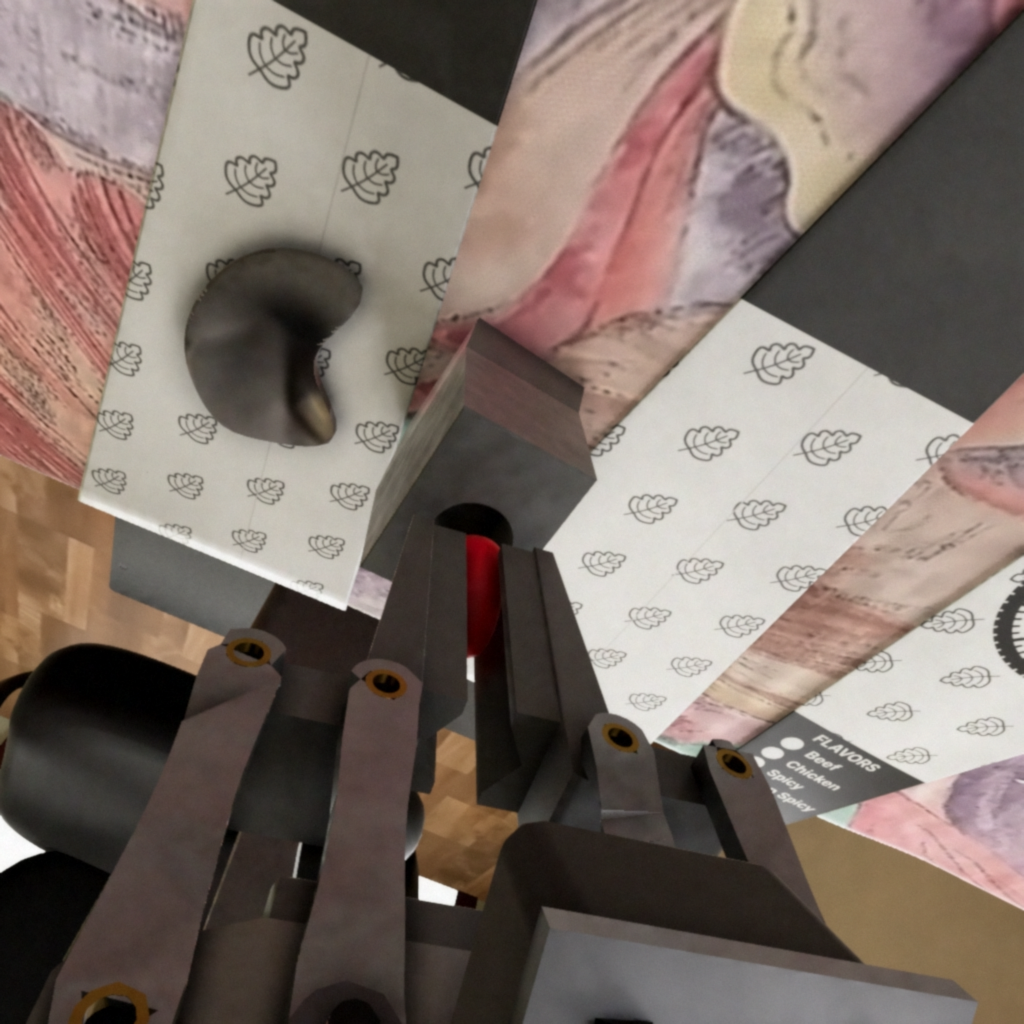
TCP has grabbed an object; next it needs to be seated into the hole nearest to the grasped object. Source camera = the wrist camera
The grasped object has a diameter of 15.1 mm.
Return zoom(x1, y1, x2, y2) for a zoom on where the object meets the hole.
zoom(370, 440, 600, 670)
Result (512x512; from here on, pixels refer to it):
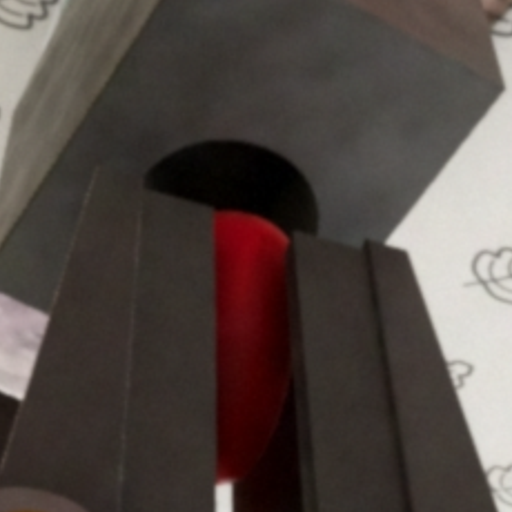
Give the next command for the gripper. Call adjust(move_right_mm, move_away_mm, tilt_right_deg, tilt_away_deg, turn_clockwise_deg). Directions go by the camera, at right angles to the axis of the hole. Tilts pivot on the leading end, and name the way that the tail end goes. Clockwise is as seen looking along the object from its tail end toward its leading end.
adjust(-0.4, 0.6, 1, 0, 0)
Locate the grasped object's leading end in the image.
(227, 269)
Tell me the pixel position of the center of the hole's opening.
(224, 220)
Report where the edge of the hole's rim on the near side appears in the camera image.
(224, 139)
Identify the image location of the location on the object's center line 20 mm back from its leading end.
(223, 389)
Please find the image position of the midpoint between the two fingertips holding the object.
(222, 316)
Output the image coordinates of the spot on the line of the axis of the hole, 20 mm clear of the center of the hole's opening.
(223, 331)
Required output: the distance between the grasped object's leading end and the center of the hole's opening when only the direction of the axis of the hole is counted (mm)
10
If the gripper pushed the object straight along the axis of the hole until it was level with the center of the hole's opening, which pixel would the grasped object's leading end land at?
(227, 216)
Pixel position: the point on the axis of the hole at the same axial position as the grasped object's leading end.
(224, 273)
